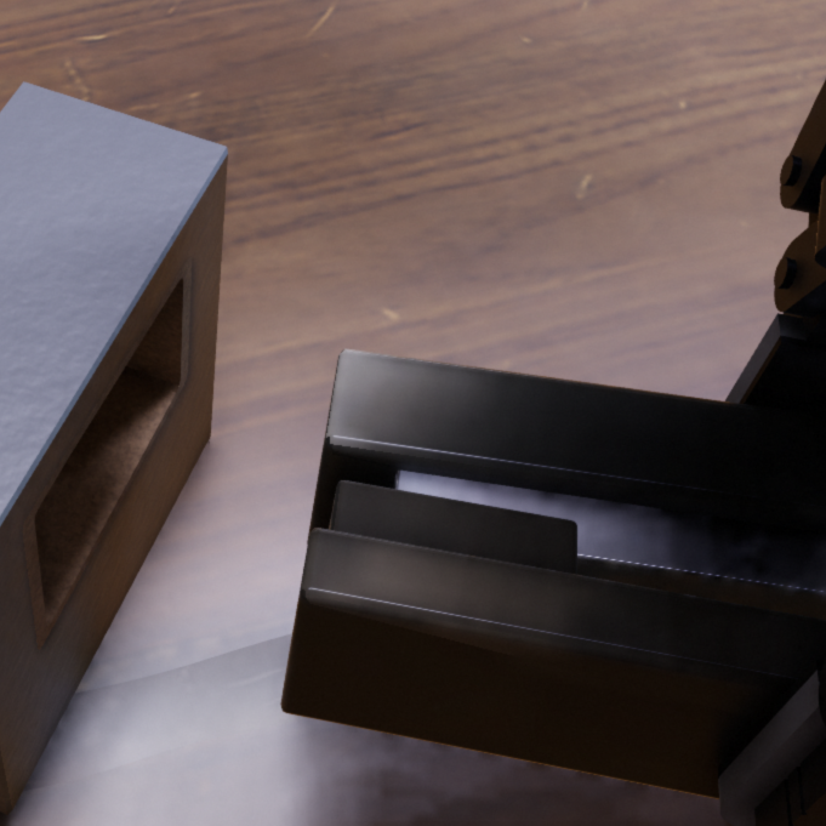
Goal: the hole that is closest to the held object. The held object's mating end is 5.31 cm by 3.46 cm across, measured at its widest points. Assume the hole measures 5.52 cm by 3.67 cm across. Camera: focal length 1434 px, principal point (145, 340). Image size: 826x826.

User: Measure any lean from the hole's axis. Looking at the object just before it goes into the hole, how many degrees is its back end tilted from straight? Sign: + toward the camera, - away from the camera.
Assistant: -7°

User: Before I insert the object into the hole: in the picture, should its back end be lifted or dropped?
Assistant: Dropped

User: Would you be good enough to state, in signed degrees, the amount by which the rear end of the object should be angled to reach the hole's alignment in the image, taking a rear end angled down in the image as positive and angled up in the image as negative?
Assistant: +11°

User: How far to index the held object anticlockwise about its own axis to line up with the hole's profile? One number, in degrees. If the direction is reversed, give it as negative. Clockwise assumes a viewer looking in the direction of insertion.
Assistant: 5

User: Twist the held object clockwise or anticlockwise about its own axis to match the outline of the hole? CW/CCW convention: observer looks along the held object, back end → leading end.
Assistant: Anticlockwise
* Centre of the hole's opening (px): (115, 446)
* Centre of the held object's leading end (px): (311, 520)
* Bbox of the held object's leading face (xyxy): [278, 334, 342, 715]
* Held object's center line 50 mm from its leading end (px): (622, 577)
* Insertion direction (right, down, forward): [-0.91, -0.33, 0.26]
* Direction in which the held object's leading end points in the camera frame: [-0.98, -0.16, 0.13]
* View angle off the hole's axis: 75°
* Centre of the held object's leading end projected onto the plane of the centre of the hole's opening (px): (115, 444)
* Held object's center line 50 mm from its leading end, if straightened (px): (614, 638)
